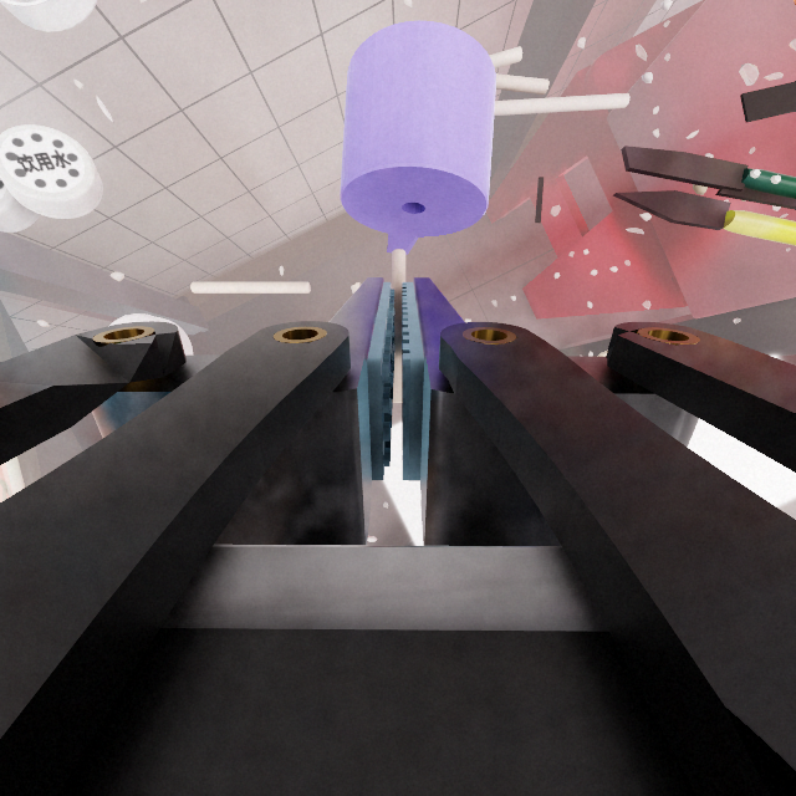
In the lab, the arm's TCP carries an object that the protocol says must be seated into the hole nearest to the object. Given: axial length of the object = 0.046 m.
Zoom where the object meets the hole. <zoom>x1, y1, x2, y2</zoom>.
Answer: <zoom>260, 150, 480, 370</zoom>
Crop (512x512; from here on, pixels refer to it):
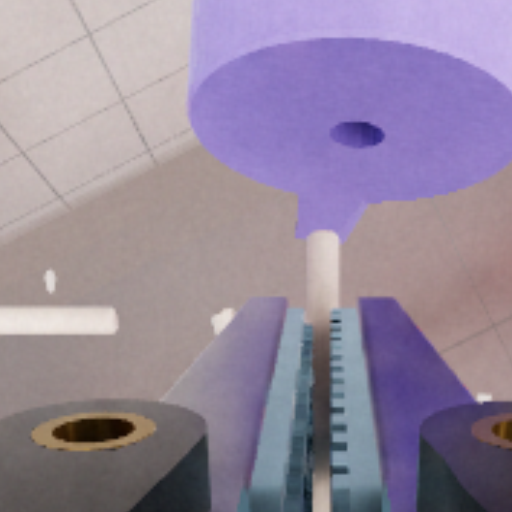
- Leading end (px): (323, 234)
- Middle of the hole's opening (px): (357, 134)
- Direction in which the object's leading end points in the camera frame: [0.00, -1.00, 0.01]
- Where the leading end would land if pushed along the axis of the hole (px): (328, 147)
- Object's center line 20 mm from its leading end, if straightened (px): (313, 389)
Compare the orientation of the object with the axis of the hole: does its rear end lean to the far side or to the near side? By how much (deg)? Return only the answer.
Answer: 2° to the near side
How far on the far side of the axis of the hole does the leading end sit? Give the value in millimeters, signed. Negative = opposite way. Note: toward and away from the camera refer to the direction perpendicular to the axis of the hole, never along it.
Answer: 4
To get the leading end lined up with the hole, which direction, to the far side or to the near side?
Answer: Near side
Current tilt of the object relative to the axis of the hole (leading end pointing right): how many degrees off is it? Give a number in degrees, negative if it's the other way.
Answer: -3
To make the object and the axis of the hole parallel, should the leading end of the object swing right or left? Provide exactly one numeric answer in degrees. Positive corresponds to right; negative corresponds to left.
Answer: 3
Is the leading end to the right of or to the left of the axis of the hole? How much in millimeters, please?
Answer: 4 mm left
